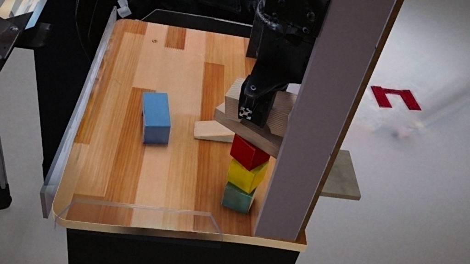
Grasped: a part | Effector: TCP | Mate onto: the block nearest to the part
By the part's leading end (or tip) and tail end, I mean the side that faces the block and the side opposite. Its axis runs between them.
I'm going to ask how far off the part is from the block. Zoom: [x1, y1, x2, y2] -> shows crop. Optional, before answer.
[190, 30, 380, 220]
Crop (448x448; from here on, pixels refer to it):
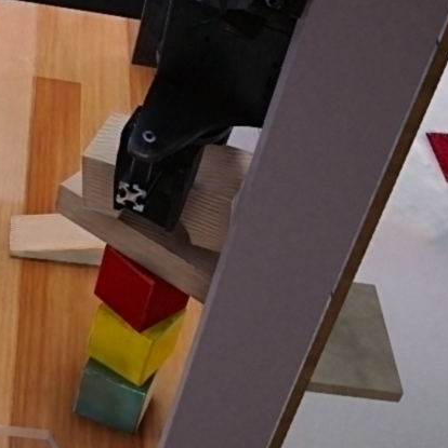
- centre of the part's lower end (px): (167, 208)
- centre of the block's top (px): (167, 222)
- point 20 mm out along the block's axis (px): (178, 183)
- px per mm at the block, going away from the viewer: 1.5
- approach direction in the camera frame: [-0.18, 0.75, 0.64]
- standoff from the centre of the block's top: 7 mm
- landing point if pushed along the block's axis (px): (163, 221)
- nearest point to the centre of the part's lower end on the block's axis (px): (171, 209)
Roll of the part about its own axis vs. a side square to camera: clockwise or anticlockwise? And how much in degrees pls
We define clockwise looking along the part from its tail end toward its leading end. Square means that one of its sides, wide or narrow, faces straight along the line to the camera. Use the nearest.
20° clockwise
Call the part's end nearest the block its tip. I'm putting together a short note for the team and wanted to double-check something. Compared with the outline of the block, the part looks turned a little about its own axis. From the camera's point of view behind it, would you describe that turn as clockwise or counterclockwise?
Counterclockwise
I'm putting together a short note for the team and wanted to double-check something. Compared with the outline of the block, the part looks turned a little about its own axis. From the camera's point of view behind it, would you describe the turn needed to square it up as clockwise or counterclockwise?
Clockwise
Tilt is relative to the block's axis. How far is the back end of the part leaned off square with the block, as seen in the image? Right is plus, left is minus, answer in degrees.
-9°
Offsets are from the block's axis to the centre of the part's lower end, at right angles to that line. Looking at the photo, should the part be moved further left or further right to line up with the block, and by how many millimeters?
Further right, 2 mm
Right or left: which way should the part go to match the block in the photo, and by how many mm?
Right, 2 mm
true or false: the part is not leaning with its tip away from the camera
false
